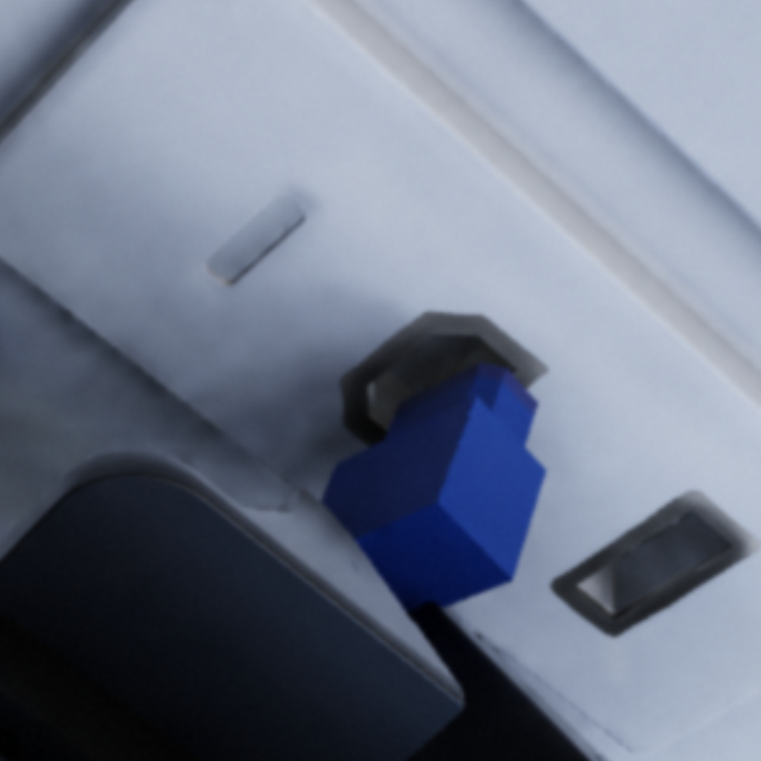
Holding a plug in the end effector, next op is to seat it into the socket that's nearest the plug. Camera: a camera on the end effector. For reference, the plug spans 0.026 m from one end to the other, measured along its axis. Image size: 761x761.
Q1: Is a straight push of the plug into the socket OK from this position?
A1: Not yet. Tilt the plug's rear end 7.9 deg right and 5.8 deg towards the camera, pivoting on its leading end. Move the plug 4 mm left. Then guide it straight in.
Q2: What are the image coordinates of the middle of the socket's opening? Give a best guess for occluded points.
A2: (430, 386)
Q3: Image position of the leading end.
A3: (461, 406)
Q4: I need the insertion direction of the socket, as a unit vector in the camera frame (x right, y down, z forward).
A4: [0.14, -0.56, 0.82]
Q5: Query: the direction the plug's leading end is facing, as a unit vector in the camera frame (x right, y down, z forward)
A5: [0.28, -0.61, 0.74]
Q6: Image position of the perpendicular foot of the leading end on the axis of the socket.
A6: (427, 401)
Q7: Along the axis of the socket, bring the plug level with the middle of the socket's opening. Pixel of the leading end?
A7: (463, 390)
